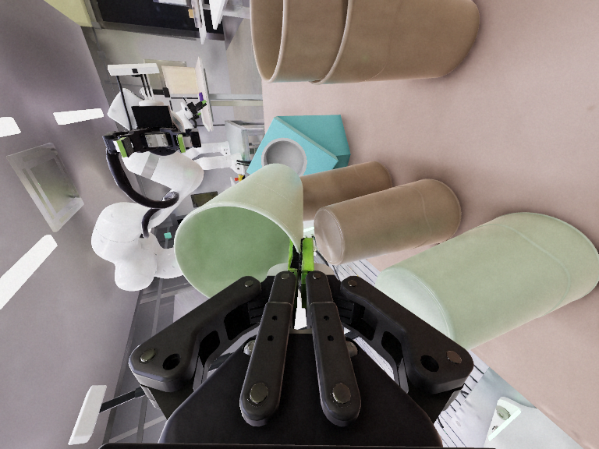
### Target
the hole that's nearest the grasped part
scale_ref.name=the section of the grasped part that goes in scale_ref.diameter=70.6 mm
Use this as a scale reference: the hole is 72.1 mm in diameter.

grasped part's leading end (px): (277,188)
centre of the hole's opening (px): (284,162)
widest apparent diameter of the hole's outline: 42 px
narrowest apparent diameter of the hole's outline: 40 px
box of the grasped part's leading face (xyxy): [253, 163, 302, 211]
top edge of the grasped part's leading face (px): (276,163)
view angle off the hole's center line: 15 deg
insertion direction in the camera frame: [0.03, -0.49, 0.87]
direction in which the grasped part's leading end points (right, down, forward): [0.08, -0.46, 0.88]
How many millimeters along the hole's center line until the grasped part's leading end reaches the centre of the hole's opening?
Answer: Hard to tell from nearly end-on: about 103 to 144 mm. A look from the side would help.
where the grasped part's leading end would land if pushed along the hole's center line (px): (285,165)
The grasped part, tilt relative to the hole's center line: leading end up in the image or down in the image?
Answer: down
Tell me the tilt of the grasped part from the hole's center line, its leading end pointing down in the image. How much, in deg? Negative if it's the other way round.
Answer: 2
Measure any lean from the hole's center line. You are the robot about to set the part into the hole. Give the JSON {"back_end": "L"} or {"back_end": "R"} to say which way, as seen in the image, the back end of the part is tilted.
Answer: {"back_end": "L"}
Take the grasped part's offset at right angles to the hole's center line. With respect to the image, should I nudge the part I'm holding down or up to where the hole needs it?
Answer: up
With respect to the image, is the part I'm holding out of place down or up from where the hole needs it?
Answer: down
